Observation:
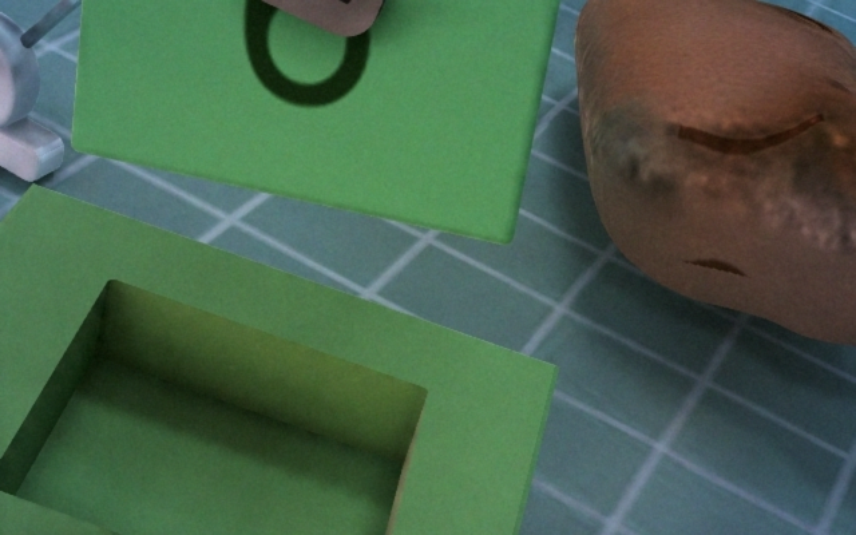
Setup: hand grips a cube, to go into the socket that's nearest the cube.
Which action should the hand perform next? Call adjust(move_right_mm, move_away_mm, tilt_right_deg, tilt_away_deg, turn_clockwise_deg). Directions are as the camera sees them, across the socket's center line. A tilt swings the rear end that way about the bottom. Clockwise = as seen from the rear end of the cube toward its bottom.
adjust(-3.7, 8.9, 6, -11, 0)
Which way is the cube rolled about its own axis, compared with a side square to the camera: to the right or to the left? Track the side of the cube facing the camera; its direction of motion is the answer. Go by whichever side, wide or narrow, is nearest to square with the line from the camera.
left
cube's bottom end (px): (325, 135)
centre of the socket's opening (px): (227, 434)
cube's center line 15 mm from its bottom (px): (337, 53)
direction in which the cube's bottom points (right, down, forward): [-0.16, 0.90, 0.39]
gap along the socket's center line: 80.6 mm
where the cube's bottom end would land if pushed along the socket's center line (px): (237, 467)
